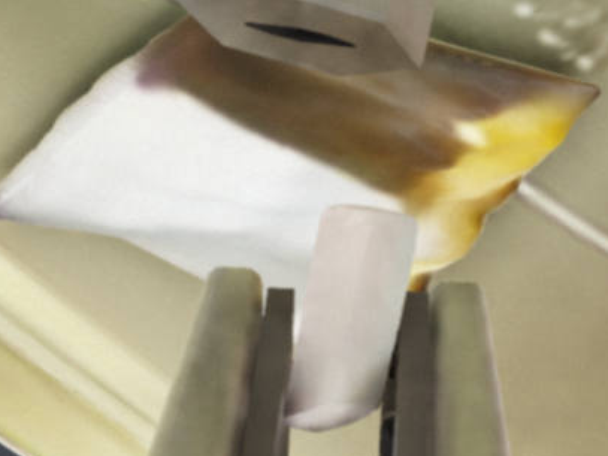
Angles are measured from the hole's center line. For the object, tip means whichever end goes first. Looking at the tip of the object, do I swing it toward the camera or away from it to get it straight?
Toward

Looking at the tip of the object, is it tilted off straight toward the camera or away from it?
Away

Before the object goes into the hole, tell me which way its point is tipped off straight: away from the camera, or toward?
Away

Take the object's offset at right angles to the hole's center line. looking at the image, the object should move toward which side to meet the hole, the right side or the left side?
the left side

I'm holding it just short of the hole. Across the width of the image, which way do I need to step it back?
To the left.

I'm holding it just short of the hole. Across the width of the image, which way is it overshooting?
To the right.
